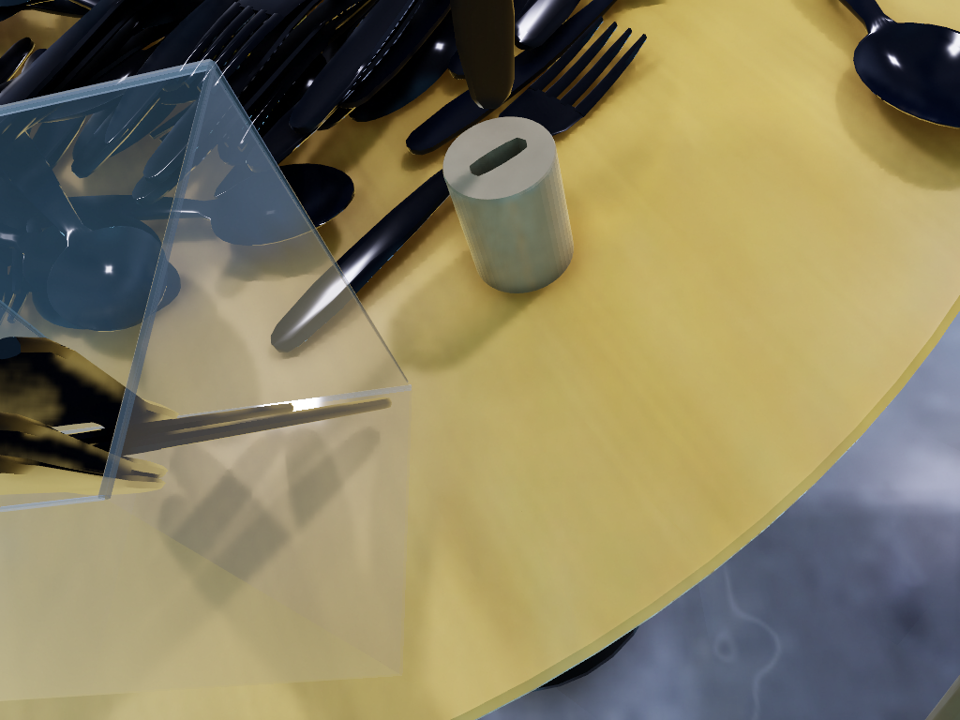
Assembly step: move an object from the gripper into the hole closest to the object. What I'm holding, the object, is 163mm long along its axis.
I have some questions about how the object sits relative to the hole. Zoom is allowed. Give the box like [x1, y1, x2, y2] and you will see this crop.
[340, 0, 630, 290]
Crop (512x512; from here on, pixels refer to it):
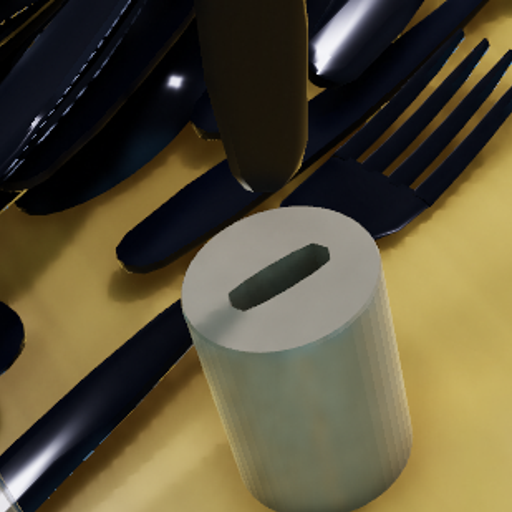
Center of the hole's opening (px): (279, 276)
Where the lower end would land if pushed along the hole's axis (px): (293, 257)

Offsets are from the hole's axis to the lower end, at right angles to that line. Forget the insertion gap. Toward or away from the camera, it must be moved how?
Toward the camera

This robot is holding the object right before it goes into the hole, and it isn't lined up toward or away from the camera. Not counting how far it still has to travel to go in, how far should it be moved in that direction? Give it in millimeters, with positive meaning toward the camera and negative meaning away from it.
+2.8 mm
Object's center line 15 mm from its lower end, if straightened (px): (249, 82)
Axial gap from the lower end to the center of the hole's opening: 12.7 mm

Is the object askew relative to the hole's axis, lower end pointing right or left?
Left

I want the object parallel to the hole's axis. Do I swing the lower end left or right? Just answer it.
Right
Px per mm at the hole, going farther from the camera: 5.2
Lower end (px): (274, 182)

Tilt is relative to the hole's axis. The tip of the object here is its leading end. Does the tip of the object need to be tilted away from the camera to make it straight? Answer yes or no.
no

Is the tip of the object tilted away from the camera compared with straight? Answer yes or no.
yes
